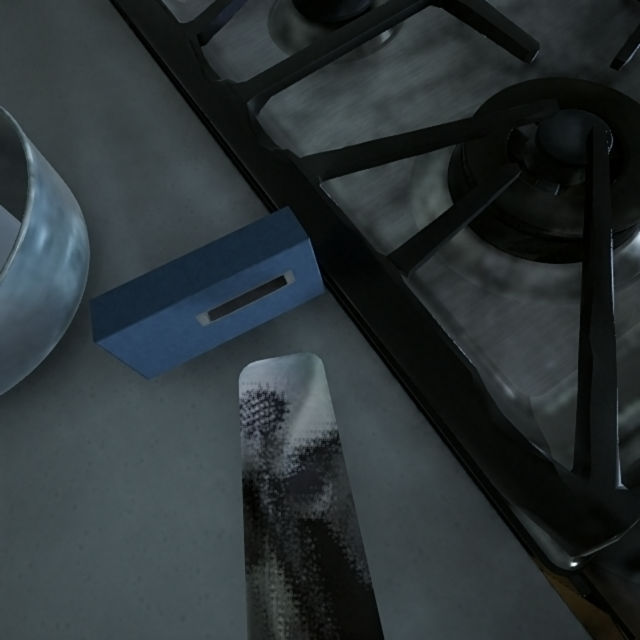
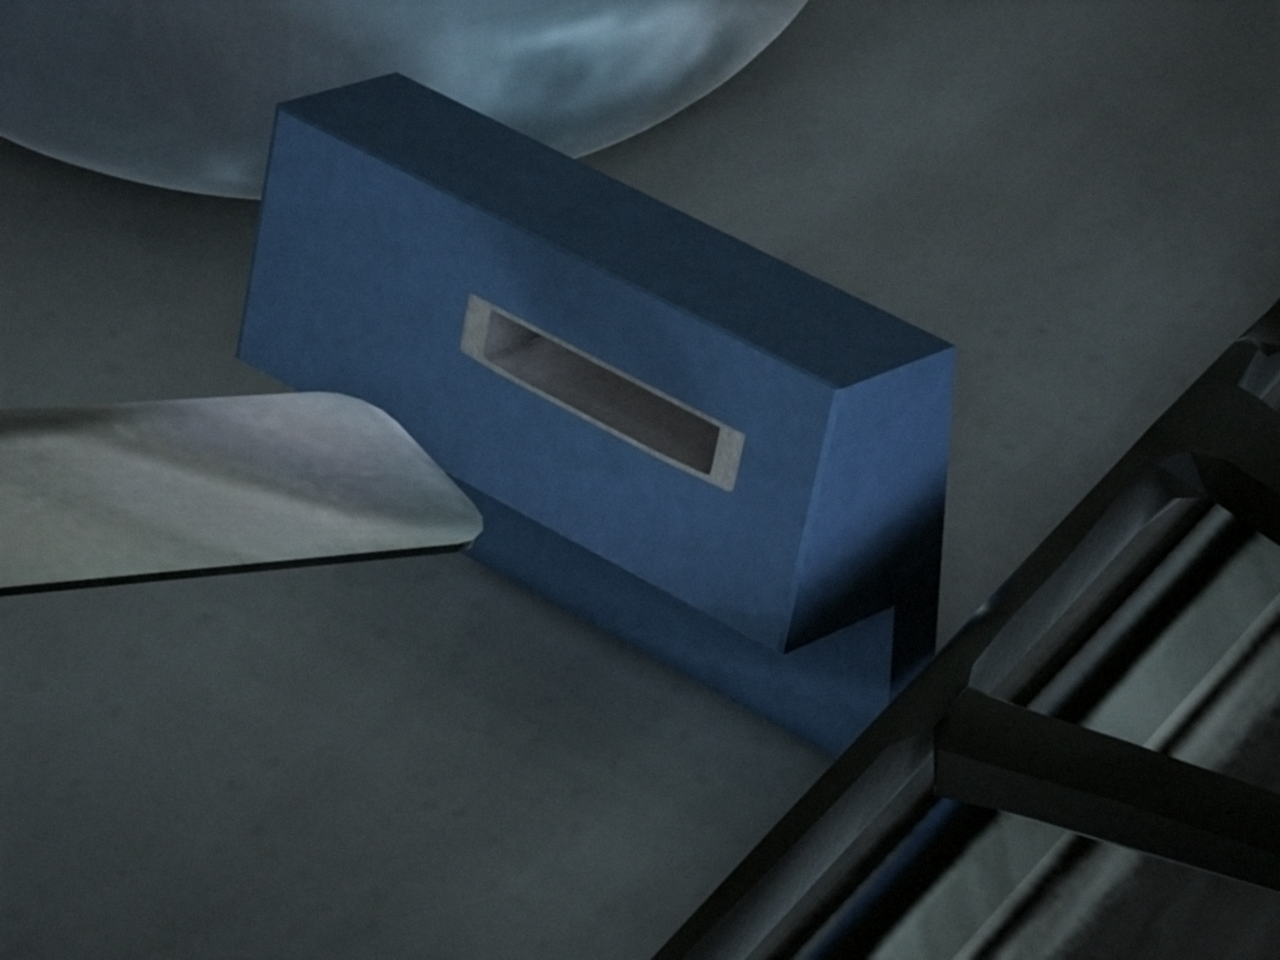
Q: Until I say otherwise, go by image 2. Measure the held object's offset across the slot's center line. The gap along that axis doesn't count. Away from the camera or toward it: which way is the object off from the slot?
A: toward
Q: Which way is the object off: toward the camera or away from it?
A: Toward the camera, 1.4 mm.
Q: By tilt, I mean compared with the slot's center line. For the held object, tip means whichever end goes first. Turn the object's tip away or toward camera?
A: away
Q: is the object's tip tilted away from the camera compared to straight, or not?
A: no
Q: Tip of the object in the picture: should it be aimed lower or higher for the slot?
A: higher
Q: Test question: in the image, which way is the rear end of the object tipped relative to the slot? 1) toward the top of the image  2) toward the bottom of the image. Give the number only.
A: 1
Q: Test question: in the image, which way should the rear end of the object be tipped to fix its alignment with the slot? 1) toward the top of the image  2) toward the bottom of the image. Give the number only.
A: 2
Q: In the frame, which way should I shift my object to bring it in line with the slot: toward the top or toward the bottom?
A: top
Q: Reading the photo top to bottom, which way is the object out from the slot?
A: Toward the bottom
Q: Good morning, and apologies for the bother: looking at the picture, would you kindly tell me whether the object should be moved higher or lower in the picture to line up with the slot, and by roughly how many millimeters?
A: Higher, by 1.6 mm
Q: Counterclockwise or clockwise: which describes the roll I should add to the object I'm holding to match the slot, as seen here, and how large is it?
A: Counterclockwise, 8.2°.
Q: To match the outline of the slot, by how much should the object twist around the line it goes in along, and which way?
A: Anticlockwise, 8.2°.
